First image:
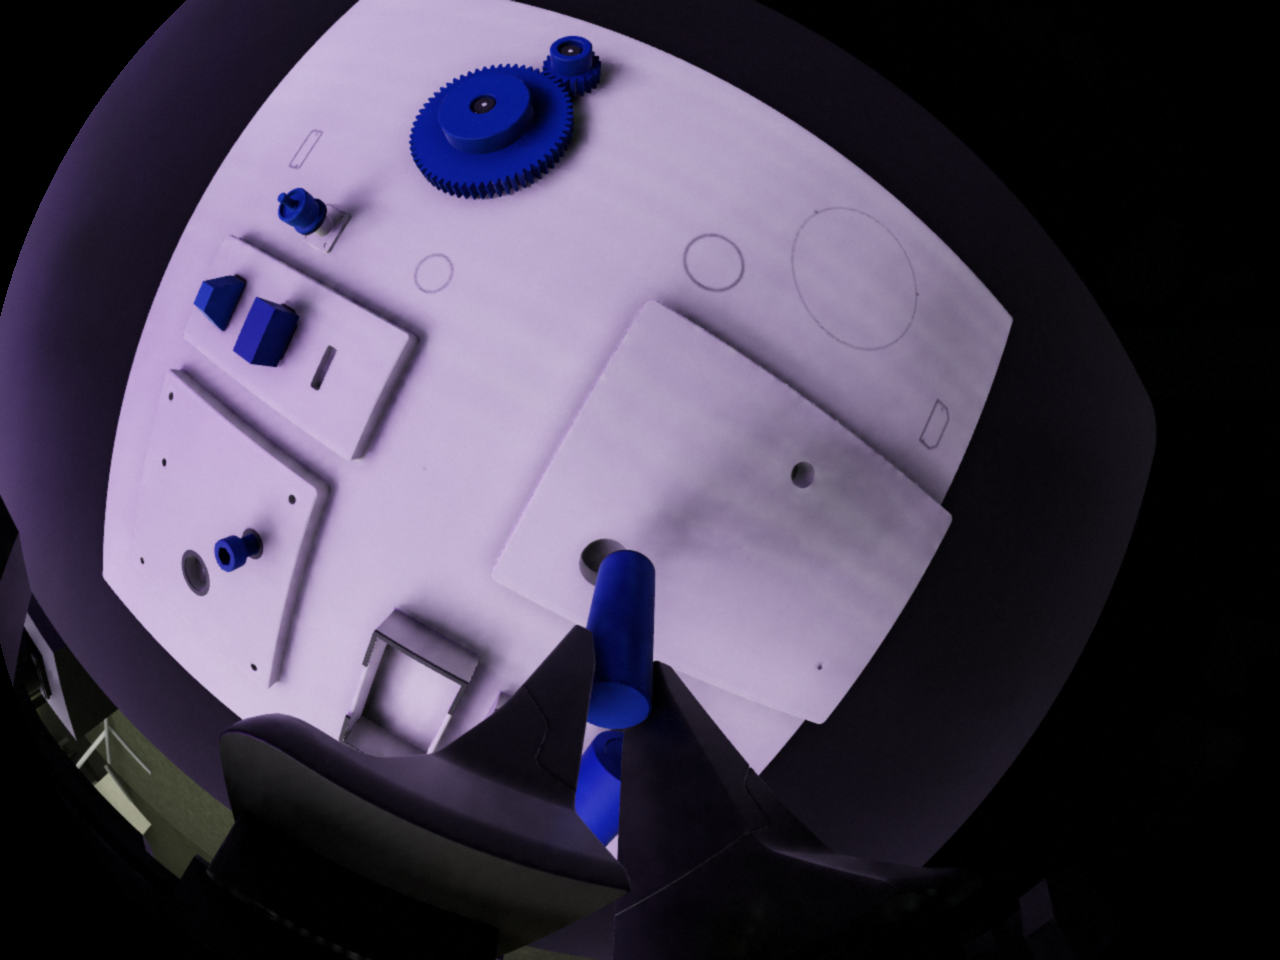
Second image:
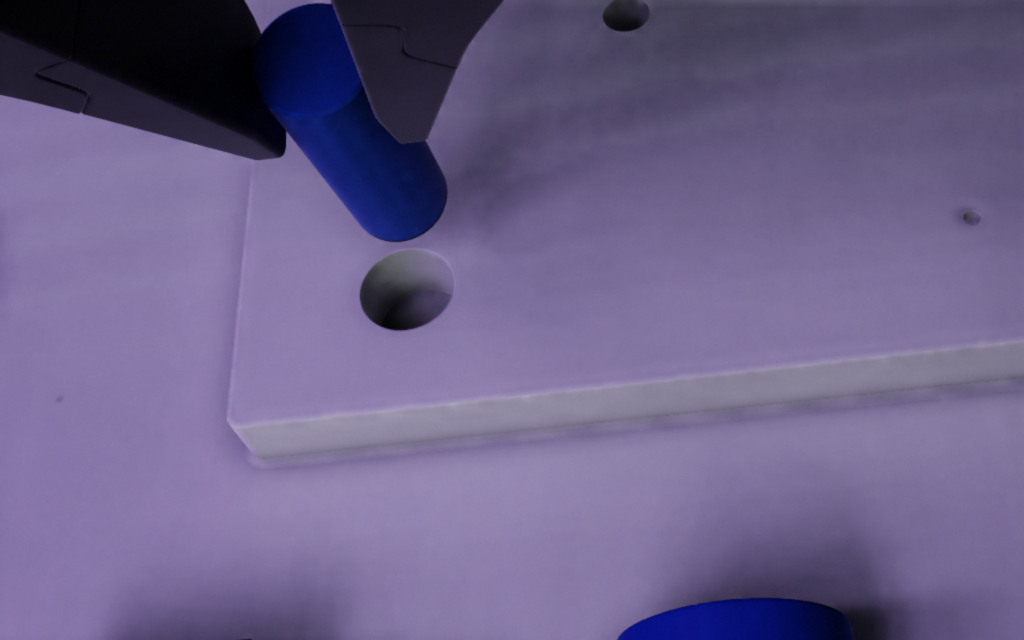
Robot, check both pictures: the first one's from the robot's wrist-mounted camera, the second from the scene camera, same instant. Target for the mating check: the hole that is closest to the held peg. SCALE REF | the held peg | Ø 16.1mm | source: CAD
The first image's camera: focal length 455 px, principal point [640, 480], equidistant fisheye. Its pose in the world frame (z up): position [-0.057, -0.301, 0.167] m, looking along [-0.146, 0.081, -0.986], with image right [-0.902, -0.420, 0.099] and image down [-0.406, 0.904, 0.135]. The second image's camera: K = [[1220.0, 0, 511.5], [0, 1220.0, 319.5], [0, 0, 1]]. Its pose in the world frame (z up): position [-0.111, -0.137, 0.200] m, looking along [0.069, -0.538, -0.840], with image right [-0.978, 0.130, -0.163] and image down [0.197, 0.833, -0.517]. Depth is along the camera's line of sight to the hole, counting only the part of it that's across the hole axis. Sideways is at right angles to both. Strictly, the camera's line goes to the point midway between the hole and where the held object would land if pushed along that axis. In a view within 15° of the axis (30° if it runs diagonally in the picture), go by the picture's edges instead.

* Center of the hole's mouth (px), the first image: [605, 563]
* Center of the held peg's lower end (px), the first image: [627, 572]
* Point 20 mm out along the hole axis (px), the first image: [607, 585]
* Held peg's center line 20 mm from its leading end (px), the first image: [621, 617]
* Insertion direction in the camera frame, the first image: [-0.10, -0.13, 0.99]
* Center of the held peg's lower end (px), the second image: [400, 196]
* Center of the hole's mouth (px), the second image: [406, 288]
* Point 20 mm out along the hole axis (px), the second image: [377, 221]
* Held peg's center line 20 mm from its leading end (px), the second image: [369, 149]
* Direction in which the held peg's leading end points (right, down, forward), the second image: [0.14, 0.26, 0.96]
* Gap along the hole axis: 18.6 mm
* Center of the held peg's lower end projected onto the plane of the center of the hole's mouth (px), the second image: [425, 259]
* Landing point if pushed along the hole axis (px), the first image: [622, 553]

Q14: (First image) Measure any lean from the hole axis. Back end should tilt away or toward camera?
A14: toward

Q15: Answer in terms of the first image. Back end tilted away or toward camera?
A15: away

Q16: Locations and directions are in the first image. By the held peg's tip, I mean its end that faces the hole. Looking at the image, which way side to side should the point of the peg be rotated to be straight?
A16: Left

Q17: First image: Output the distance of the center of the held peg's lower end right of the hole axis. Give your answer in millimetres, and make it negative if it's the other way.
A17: 6.1

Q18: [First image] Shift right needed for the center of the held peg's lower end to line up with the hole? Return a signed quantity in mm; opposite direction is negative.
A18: -6.1

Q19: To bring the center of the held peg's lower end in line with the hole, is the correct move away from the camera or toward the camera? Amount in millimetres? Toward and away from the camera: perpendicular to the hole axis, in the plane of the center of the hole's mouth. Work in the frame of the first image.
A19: Away, 2.5 mm

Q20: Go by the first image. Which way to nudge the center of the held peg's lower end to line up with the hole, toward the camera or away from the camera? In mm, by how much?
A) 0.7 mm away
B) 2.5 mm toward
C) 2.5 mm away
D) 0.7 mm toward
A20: C
